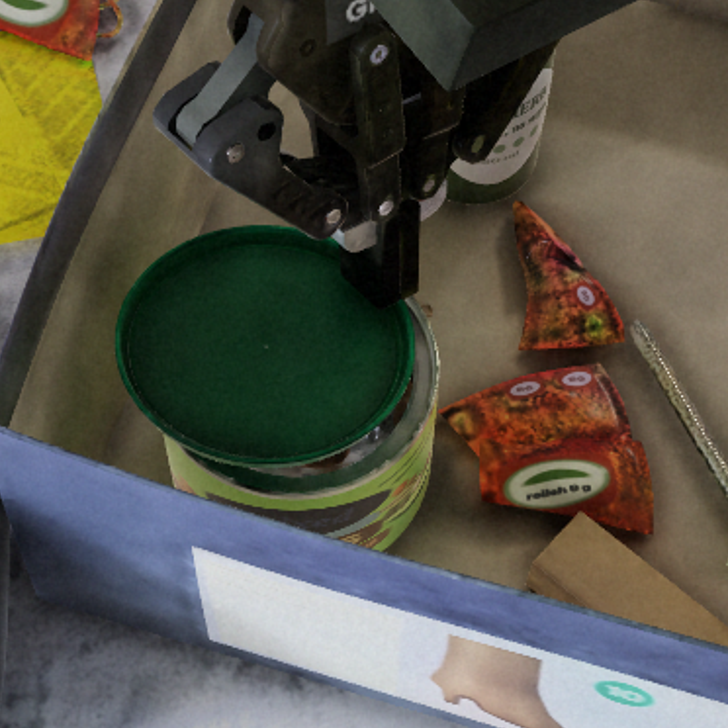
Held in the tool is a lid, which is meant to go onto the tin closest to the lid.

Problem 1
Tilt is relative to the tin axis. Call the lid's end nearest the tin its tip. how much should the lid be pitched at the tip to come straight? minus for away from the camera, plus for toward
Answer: -7°
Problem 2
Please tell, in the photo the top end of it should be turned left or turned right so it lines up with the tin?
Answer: left
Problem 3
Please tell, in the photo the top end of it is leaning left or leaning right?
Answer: right
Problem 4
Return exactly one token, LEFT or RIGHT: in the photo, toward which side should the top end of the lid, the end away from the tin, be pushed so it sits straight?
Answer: LEFT
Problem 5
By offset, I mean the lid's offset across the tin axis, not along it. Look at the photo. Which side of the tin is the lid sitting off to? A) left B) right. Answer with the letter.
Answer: A
